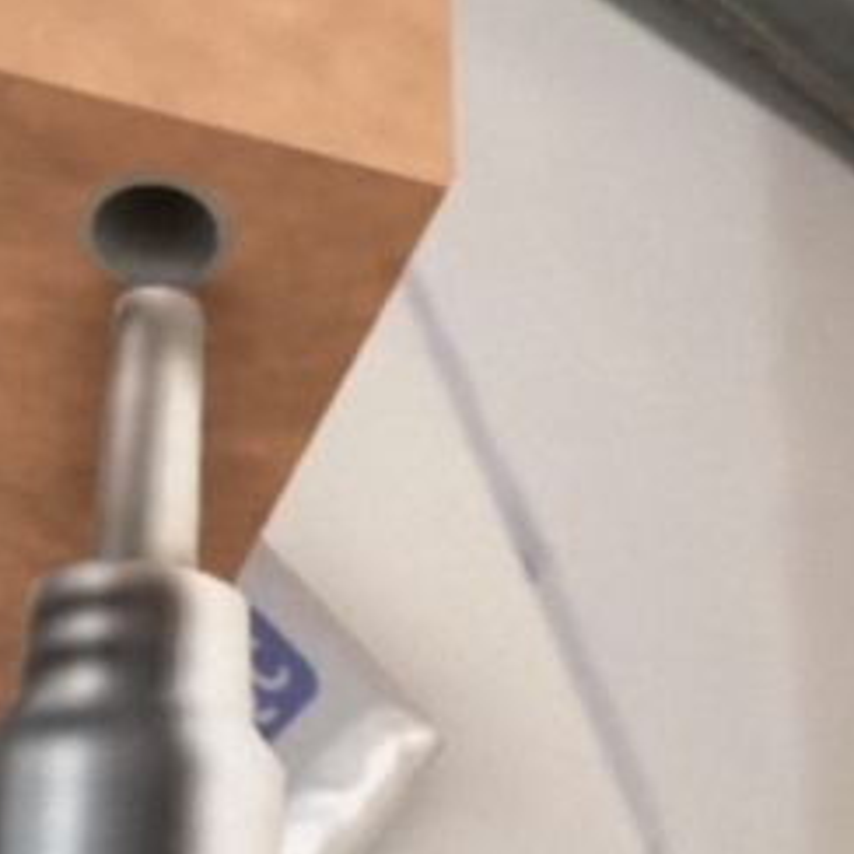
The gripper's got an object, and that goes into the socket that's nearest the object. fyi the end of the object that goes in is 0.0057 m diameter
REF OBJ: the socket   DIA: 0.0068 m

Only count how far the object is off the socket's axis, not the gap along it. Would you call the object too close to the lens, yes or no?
No
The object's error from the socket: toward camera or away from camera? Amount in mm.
Away from camera, 4.5 mm.
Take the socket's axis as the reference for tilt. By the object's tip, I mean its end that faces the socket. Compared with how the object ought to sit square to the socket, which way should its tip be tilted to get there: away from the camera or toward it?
Away from the camera
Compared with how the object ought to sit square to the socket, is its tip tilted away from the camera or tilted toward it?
Toward it
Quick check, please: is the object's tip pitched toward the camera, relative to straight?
Yes
